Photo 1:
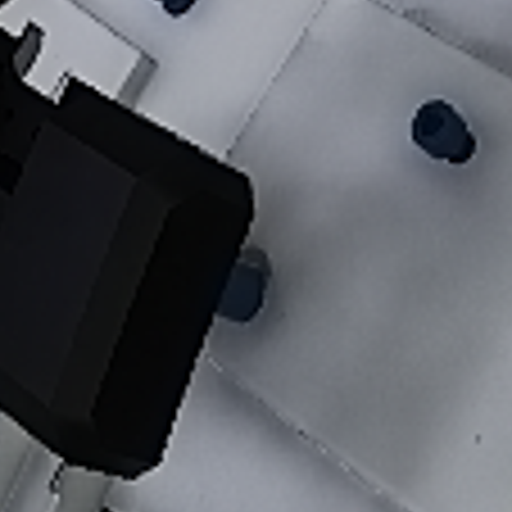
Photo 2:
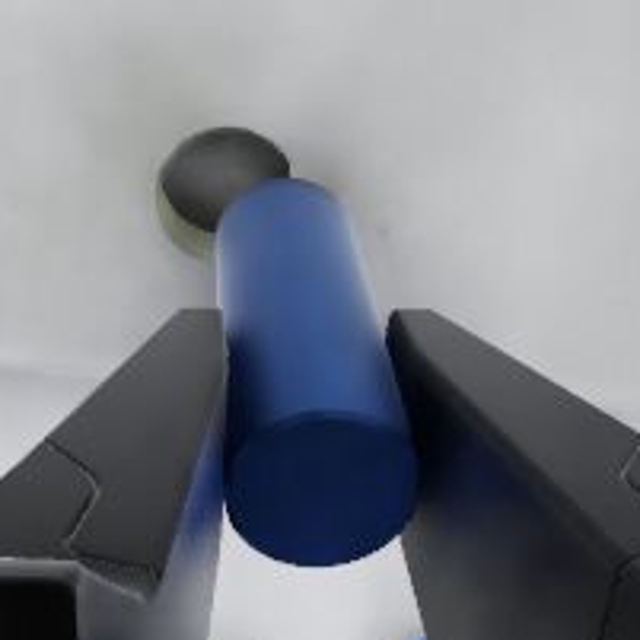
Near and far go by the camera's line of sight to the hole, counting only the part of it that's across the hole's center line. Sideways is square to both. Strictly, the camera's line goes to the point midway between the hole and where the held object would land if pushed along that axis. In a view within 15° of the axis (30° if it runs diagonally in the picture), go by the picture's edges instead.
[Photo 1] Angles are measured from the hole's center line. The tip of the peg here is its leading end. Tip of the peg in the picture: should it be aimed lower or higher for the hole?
lower
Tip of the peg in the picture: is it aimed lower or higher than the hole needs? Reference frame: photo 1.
higher
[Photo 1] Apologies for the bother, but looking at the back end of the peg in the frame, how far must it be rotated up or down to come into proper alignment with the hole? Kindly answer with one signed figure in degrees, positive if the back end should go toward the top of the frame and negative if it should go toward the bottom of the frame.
+8°
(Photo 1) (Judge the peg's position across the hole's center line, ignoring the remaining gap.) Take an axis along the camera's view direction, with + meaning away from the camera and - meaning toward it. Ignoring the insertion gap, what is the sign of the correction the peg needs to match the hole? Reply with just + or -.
+
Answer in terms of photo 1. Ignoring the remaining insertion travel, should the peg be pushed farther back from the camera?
Yes.
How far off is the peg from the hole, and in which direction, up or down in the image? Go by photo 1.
4 mm down
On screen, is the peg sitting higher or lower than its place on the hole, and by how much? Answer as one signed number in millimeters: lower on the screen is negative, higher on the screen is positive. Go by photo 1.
-4 mm
